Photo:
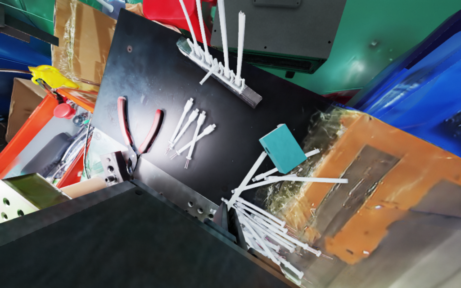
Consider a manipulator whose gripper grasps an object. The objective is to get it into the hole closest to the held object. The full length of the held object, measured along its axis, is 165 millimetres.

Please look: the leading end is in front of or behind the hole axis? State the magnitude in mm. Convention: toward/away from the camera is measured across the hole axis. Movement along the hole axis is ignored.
Unclear from this view: somewhere between 18.0 mm in front and 0.0 mm. A closer look or another angle would help.
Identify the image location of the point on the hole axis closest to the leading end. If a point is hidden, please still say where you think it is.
[265, 152]
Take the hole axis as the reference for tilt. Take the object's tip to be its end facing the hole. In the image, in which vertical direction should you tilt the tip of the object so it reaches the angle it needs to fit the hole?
Down
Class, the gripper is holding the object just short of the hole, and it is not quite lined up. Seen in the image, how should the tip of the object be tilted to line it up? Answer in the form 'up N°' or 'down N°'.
down 22°
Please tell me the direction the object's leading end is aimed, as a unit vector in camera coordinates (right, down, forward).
[0.56, -0.83, 0.08]
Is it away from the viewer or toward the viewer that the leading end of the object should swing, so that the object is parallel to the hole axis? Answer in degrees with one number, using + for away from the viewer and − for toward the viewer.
+7
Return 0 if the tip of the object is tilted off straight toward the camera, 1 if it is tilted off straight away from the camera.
0
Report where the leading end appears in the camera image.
[266, 151]
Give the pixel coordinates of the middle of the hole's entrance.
[267, 150]
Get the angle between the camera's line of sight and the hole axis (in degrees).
72
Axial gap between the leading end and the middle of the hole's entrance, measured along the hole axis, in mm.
4.0 mm
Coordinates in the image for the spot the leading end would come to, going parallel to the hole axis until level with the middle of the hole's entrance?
[268, 149]
